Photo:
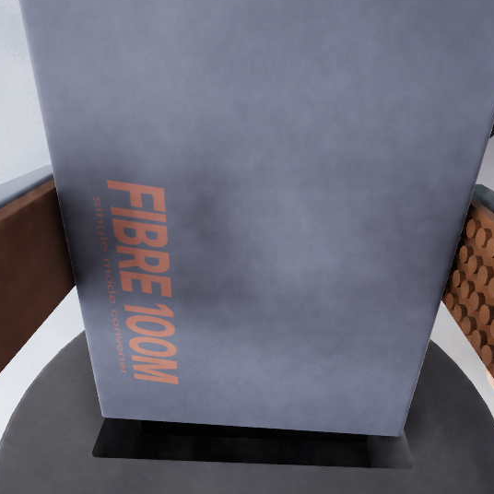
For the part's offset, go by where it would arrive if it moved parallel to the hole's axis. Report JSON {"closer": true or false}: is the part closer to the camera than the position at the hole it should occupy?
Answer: {"closer": false}

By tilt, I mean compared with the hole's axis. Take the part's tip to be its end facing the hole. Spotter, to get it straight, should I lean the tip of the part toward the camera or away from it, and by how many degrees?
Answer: Away from the camera, 5°

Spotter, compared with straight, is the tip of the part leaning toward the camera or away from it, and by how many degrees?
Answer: Toward the camera, 5°

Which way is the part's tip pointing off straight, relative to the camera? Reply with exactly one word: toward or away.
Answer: toward
